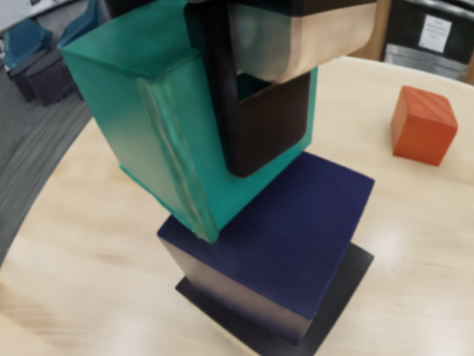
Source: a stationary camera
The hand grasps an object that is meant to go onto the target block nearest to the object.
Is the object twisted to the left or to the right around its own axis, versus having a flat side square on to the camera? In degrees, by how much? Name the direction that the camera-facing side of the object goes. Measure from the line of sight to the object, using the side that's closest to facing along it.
right, 34°
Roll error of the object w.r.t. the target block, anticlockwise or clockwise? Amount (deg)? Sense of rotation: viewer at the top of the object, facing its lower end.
clockwise, 10°
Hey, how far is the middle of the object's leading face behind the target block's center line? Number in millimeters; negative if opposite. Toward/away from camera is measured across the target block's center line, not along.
17.8
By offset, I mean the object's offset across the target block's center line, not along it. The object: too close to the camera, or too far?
Too far
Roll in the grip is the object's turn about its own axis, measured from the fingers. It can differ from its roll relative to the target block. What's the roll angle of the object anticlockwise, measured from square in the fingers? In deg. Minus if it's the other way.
10
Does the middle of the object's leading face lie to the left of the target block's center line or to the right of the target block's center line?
left
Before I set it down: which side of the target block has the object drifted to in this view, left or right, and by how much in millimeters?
Left, 15.4 millimeters
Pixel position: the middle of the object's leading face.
(211, 154)
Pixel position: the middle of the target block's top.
(271, 203)
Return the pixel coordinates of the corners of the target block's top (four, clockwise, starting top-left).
(243, 128), (377, 178), (312, 321), (153, 233)
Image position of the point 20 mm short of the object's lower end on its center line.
(198, 101)
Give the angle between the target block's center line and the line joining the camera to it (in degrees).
36°
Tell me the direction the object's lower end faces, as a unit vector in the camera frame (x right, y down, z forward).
[0.08, 0.52, 0.85]
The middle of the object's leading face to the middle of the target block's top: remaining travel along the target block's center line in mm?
5.9 mm
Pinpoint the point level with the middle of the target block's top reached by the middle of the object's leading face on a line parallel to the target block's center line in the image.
(214, 167)
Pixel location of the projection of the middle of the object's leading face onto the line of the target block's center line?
(271, 190)
